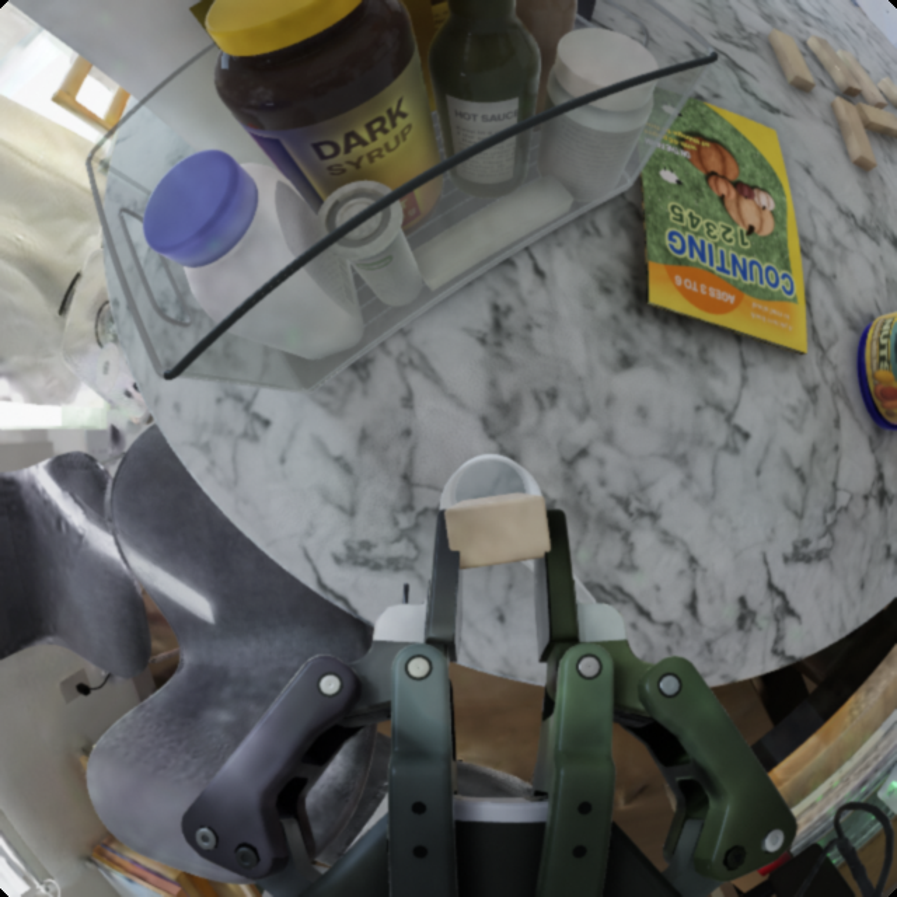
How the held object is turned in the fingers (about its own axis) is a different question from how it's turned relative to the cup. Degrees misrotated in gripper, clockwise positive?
-9°

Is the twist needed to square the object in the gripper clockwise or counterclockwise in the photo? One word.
clockwise

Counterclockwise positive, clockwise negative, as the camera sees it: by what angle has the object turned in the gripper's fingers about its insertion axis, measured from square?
9°

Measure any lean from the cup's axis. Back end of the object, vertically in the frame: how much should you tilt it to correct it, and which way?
8°, down
